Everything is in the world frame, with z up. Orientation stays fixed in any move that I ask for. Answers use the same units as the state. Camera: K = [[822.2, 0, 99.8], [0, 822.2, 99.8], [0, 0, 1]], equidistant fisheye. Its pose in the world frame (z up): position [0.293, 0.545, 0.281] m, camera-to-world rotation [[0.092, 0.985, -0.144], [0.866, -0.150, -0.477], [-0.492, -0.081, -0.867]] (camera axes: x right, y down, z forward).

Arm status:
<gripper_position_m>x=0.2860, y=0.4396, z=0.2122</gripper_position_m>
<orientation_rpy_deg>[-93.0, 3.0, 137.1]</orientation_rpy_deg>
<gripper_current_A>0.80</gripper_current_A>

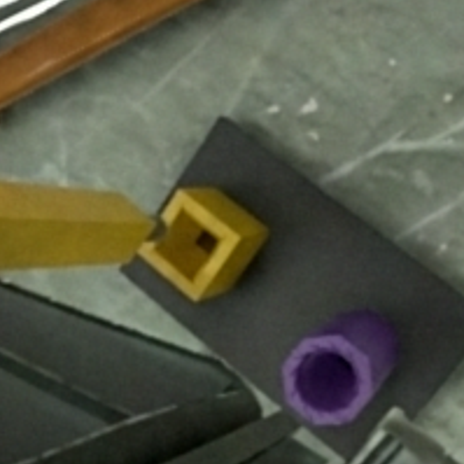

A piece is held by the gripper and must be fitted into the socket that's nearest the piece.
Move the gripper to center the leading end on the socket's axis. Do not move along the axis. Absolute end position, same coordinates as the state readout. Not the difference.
x=0.2926, y=0.4387, z=0.2122
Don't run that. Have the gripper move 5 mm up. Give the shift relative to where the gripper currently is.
x=0.0000, y=0.0000, z=0.0050
